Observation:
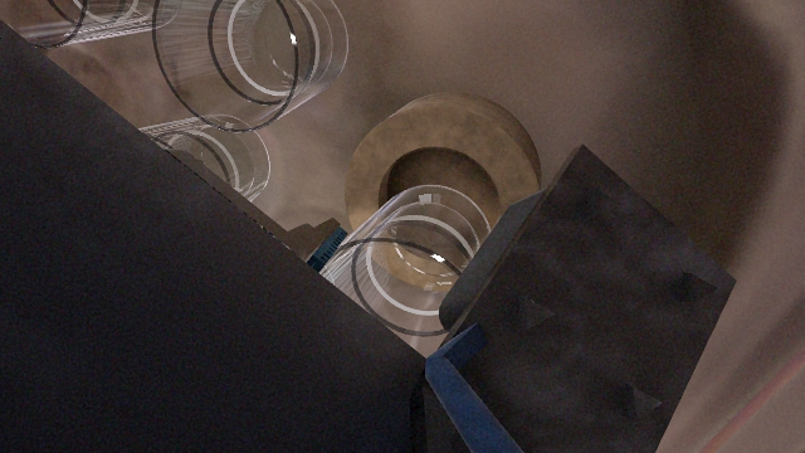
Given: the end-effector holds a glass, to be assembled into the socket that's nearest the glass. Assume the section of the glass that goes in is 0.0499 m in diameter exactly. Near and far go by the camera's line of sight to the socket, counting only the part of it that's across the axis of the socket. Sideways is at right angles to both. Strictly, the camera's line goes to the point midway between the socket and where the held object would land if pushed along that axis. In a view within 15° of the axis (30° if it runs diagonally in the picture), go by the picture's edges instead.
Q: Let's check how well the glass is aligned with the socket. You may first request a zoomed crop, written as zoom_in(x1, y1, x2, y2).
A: zoom_in(330, 120, 630, 420)
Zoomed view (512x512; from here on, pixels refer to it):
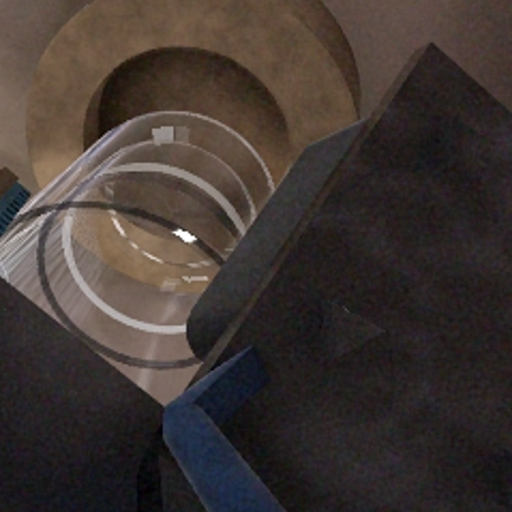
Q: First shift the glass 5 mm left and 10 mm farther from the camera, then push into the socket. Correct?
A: No. That move goes the wrong way. Move the glass 5 mm left and 10 mm closer to the camera. Then guide it straight in.
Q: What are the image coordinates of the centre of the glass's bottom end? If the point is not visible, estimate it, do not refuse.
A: (179, 199)
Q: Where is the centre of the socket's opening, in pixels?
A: (183, 149)
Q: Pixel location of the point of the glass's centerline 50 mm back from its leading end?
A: (124, 314)
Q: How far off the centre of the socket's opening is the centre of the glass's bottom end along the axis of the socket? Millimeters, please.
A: 5 mm
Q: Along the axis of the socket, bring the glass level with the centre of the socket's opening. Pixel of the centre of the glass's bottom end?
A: (183, 191)
